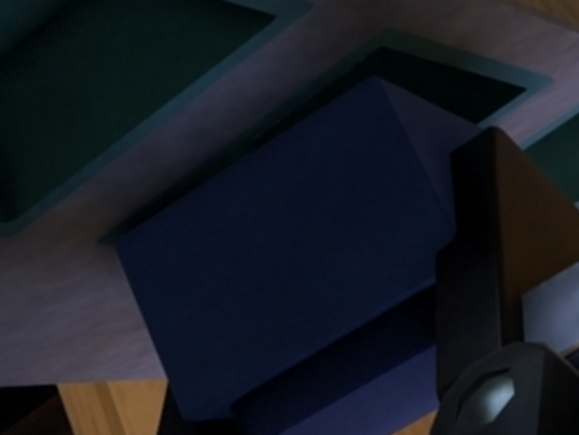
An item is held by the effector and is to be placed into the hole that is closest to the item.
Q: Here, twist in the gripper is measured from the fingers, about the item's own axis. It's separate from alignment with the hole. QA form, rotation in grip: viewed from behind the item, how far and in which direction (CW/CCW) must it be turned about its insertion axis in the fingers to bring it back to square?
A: 6° CCW

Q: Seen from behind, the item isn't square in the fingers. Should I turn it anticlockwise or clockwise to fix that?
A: anticlockwise

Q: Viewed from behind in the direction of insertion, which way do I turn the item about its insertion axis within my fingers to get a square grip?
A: Anticlockwise

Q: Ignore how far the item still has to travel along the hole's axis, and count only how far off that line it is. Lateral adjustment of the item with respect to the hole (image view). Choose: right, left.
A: Right

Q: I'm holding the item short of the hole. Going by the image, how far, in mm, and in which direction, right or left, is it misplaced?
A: 3.5 mm, left

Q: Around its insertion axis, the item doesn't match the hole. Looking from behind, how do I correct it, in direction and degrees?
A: Counter-clockwise by 7°

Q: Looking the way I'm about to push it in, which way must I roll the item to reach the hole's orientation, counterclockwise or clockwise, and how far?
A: Counterclockwise, 7°.
